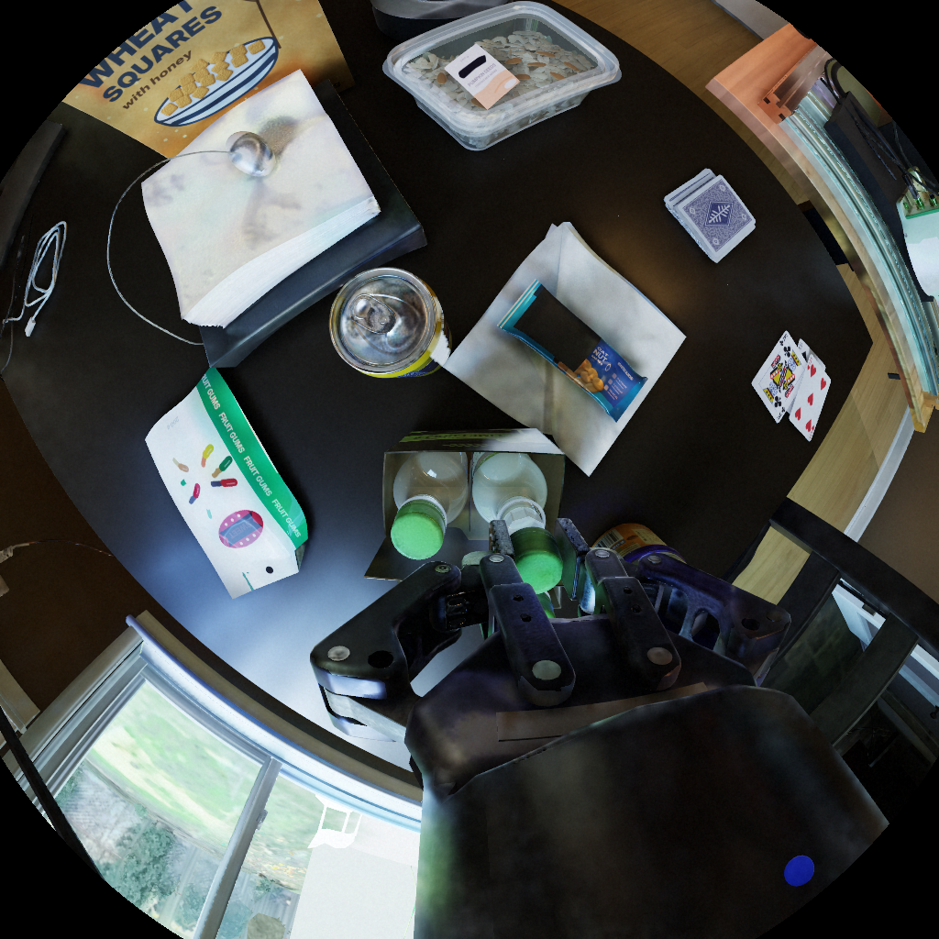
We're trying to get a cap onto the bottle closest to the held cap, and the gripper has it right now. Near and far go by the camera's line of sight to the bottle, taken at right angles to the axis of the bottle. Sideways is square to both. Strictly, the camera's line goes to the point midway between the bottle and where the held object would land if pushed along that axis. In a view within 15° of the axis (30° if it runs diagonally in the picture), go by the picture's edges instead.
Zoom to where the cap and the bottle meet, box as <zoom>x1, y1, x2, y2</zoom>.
<zoom>470, 500, 570, 600</zoom>
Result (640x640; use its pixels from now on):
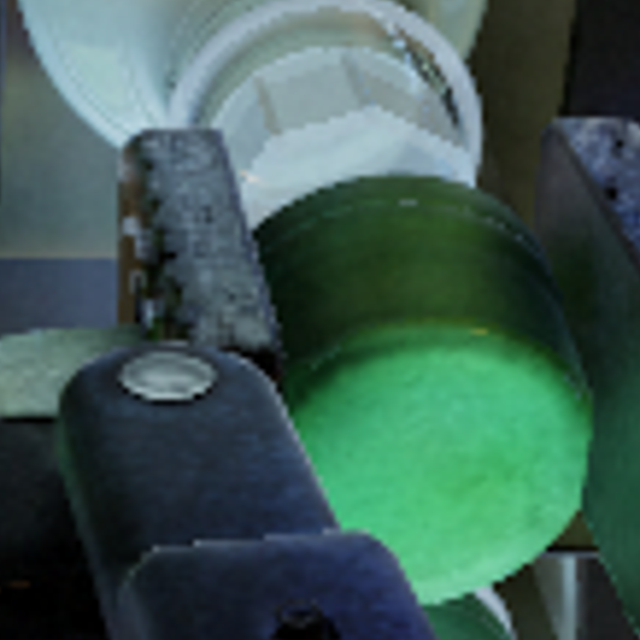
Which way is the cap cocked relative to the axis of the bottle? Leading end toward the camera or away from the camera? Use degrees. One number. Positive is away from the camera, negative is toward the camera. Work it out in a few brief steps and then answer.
Leading end at x=379, y=324
10 mm back along its center line: x=400, y=407
If it were straight, that would be at x=402, y=389
The difference has a component of 17.9 px away from the camera
At about 12.6 px/mm, that's 17.9 / 12.6 = 1.4 mm
Its back end leans asin(1.4 / 10) = 8° that way, so its leading end points toward the camera
=> -8
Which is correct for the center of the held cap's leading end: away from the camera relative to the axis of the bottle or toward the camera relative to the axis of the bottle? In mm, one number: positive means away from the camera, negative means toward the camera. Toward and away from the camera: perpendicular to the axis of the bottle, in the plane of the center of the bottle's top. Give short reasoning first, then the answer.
Leading end at x=379, y=324, bottle at x=354, y=235
Gap along the axis ≈ 8.6 mm
Pushed straight on, it lands at x=362, y=273
Its miss has a component of 37.9 px away from the camera
Scale that way ≈ 11.94 px/mm
Offset = 37.9 / 11.94 = 3.2 mm
=> 3.2
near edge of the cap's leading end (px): x=329, y=182
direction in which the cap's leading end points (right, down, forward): [-0.01, -0.39, 0.92]
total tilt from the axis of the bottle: 9°
